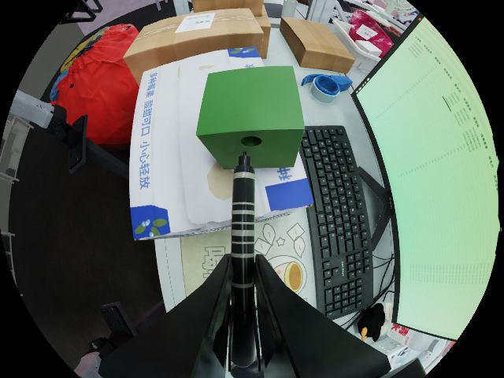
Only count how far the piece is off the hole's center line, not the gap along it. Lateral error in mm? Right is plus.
-3.8 mm

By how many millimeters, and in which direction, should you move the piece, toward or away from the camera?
5.0 mm away from the camera

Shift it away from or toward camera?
Away

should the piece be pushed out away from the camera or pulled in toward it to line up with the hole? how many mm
pushed out away from the camera, 5.0 mm
